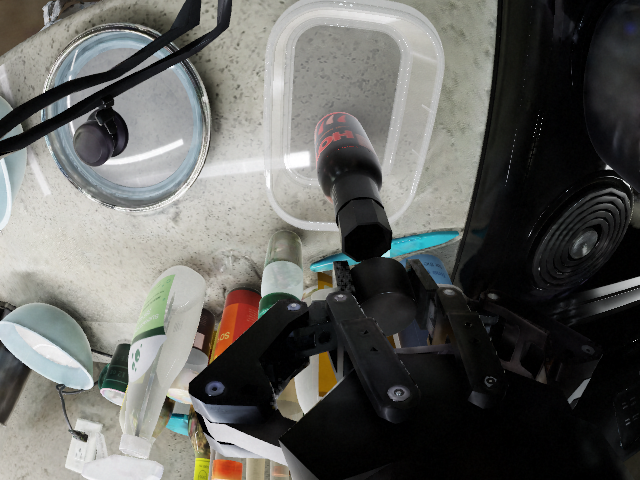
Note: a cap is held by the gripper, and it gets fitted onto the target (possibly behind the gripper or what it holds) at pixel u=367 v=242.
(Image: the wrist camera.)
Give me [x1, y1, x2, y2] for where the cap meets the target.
[280, 170, 450, 340]
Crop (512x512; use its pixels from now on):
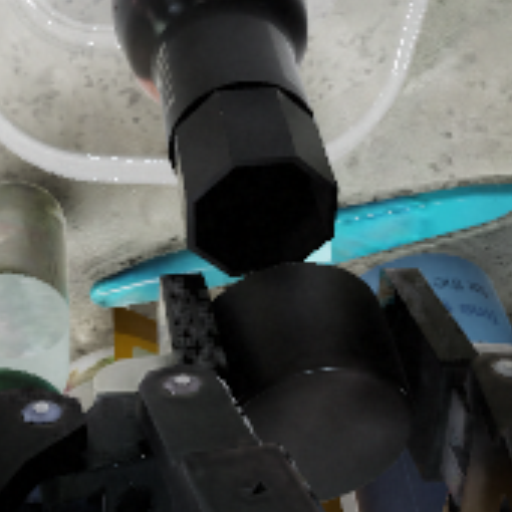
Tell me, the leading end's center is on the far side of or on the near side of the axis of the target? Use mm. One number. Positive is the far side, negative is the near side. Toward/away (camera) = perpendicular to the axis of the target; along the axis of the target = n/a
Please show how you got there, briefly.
Leading end at [288, 337], target at [262, 219]
Gap along the axis ≈ 14.7 mm
Pushed straight on, it lands at [275, 280]
Its miss has a component of 62.3 px to the far side
Scale that way ≈ 4.0 px/mm
Offset = 62.3 / 4.0 = 15.6 mm
Final answer: 15.6
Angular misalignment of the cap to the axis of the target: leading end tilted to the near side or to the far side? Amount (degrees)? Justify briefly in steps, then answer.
Leading end at [288, 337]
20 mm back along its center line: [308, 417]
If it were straight, that would be at [308, 425]
The difference has a component of 7.4 px to the near side
At about 3.64 px/mm, that's 7.4 / 3.64 = 2.0 mm
Its tail end leans asin(2.0 / 20) = 6° that way, so its leading end points to the far side
Final answer: Far side, 6 deg
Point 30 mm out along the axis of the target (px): [291, 343]
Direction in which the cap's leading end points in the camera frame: [-0.03, -0.55, 0.83]
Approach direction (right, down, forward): [-0.04, -0.63, 0.77]
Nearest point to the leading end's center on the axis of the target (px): [276, 276]
